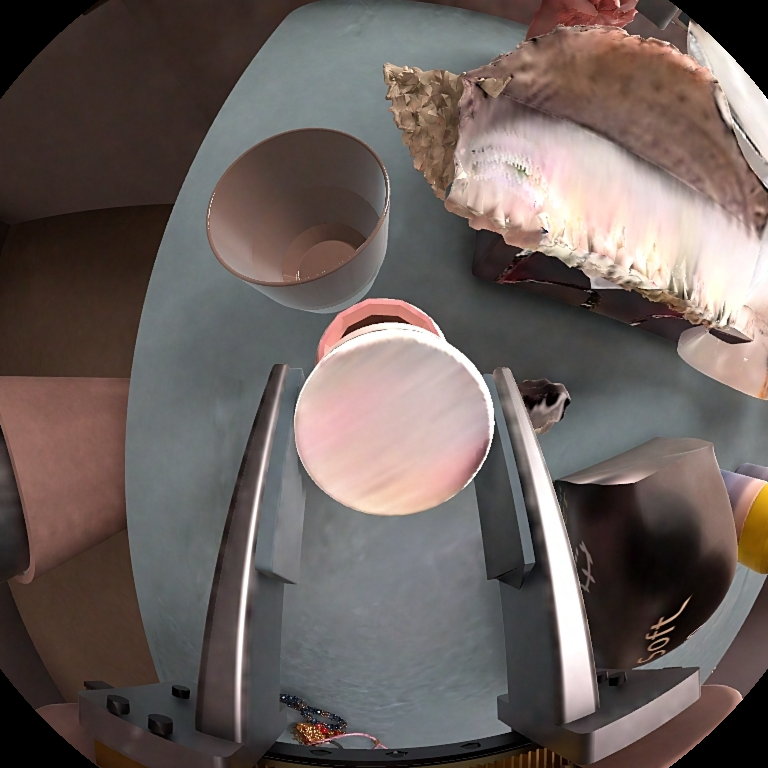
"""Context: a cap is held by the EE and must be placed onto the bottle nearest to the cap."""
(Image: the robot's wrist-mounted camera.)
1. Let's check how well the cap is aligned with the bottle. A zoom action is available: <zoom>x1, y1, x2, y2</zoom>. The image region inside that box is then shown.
<zoom>150, 150, 550, 550</zoom>
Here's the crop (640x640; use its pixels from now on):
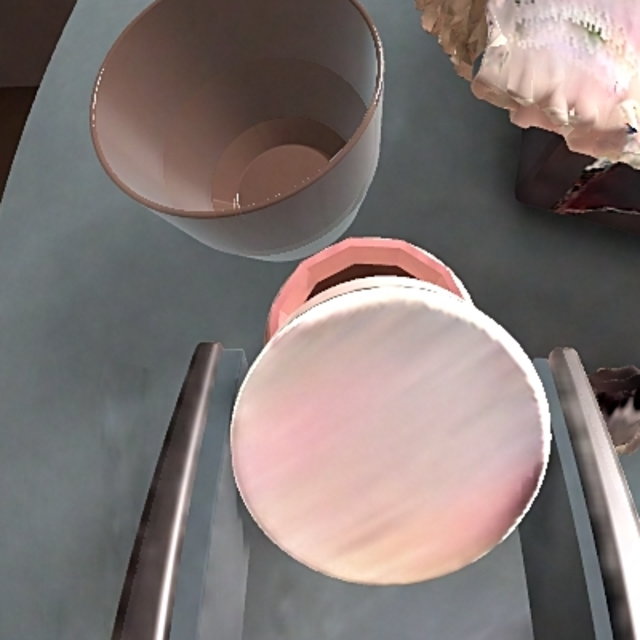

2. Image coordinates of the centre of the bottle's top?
(371, 338)

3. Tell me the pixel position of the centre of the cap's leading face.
(385, 407)

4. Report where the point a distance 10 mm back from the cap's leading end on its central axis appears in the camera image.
(389, 431)

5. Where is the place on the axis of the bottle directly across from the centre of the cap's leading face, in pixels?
(371, 335)

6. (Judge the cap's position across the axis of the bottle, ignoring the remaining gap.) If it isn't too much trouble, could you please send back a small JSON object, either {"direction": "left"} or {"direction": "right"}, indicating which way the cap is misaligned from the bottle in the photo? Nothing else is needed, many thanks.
{"direction": "right"}

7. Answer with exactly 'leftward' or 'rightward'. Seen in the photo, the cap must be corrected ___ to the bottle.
leftward

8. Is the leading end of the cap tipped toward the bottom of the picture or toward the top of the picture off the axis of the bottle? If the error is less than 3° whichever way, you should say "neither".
up

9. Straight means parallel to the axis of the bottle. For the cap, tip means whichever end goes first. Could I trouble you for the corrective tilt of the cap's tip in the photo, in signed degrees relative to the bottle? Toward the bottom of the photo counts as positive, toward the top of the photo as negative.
+16°

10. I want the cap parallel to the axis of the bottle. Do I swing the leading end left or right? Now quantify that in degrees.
right, 3°

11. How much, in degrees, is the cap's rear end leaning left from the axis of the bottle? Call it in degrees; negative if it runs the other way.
-3

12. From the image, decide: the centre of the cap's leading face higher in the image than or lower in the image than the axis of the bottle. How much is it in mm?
lower, 11.2 mm

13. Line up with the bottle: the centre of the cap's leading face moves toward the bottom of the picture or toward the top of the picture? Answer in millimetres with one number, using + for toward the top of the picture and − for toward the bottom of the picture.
11.2
